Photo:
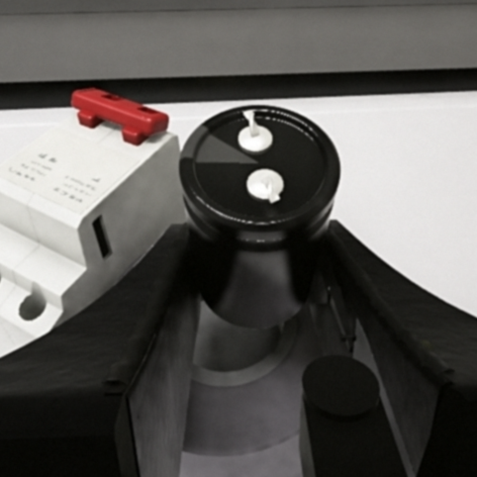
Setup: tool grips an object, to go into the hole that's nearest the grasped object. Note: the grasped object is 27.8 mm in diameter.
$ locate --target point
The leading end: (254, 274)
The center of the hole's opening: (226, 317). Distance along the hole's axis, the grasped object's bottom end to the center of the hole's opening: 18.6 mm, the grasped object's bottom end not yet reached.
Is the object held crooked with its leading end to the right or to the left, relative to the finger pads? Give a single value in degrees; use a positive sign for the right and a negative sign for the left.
0
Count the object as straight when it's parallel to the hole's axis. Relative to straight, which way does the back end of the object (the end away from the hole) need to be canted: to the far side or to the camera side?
Far side
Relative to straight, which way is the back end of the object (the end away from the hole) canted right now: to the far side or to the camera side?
Camera side
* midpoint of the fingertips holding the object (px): (254, 254)
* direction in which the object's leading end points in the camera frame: [-0.02, 0.60, 0.80]
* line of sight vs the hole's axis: 32°
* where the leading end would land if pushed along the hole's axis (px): (254, 316)
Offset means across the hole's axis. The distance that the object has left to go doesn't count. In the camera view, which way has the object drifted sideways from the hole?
To the right
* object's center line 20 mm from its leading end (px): (256, 231)
